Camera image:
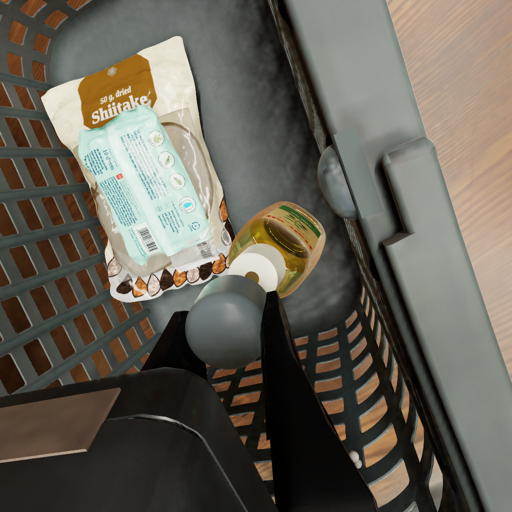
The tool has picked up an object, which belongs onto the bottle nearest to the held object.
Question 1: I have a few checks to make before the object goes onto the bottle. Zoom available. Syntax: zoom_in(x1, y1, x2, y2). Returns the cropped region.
zoom_in(170, 210, 340, 380)
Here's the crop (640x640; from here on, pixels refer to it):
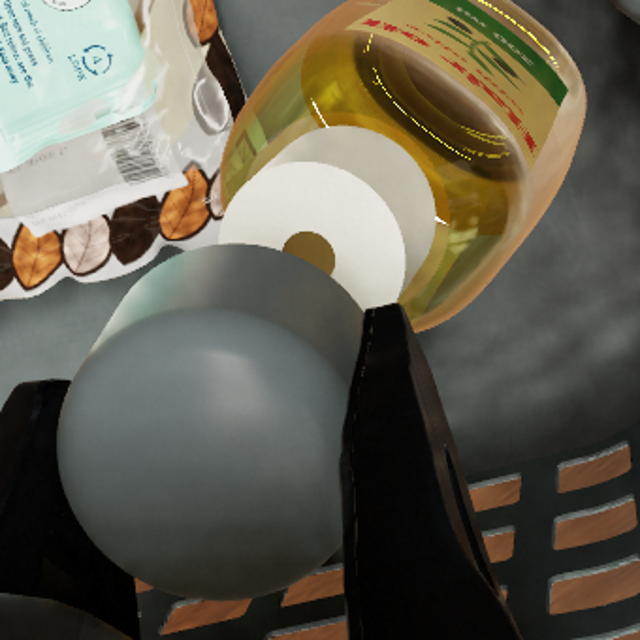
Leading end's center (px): (242, 378)
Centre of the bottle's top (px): (307, 258)
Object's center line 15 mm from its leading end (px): (219, 436)
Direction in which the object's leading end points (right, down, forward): [0.11, -0.27, 0.96]
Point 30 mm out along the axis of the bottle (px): (241, 333)
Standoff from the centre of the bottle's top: 33.3 mm
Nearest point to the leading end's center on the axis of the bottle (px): (232, 343)
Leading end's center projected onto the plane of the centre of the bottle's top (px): (316, 287)

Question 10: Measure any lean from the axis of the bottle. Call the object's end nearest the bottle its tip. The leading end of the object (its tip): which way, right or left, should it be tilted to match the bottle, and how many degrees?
Right, 9°

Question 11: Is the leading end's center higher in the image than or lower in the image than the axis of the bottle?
Lower

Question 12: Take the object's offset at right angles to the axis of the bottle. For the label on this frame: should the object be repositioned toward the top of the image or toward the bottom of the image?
Top

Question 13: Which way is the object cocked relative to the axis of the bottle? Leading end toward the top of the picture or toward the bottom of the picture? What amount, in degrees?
1° up
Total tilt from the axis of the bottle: 9°
